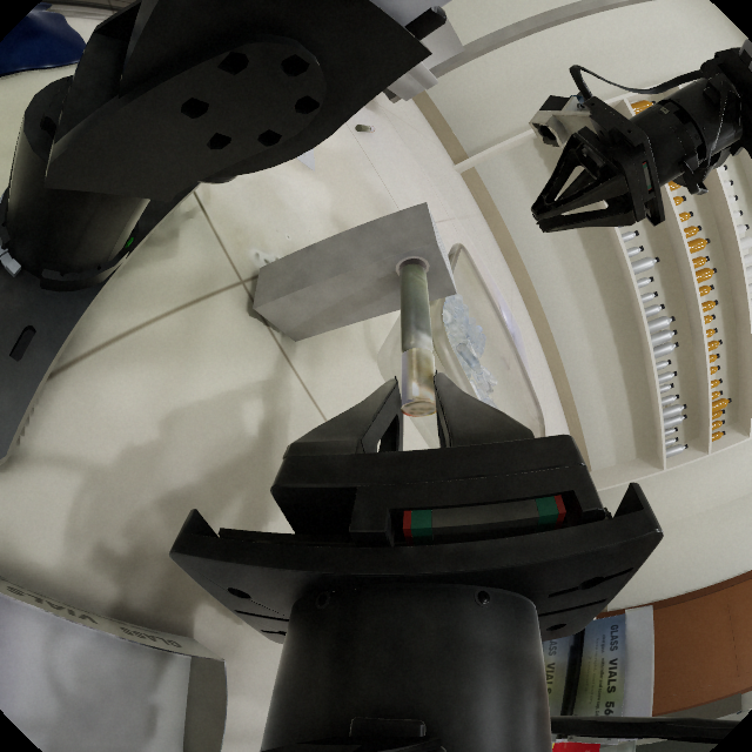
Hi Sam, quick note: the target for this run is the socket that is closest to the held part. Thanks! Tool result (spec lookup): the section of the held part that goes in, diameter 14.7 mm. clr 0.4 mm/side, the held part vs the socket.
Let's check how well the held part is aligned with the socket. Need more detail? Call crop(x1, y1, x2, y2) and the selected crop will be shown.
crop(330, 240, 450, 360)
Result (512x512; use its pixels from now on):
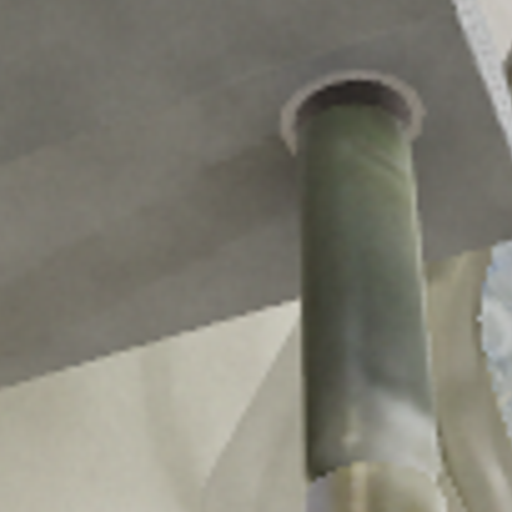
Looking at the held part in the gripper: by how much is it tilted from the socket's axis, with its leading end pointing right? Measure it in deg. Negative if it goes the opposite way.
+4
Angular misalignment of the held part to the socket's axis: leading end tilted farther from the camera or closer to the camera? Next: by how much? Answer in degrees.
Farther, 6°
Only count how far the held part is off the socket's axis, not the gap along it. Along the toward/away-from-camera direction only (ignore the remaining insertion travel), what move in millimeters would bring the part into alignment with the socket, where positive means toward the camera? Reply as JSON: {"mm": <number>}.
{"mm": 2}
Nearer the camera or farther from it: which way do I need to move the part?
Nearer the camera.
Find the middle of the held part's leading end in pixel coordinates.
[352, 140]
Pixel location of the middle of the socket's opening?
[352, 121]
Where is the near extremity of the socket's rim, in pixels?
[345, 80]
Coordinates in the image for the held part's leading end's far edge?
[359, 180]
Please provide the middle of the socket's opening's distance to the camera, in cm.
19.2 cm
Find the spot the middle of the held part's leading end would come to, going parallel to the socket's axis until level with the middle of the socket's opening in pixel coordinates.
[351, 133]
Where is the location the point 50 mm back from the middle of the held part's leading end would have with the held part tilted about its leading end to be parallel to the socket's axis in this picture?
[403, 477]
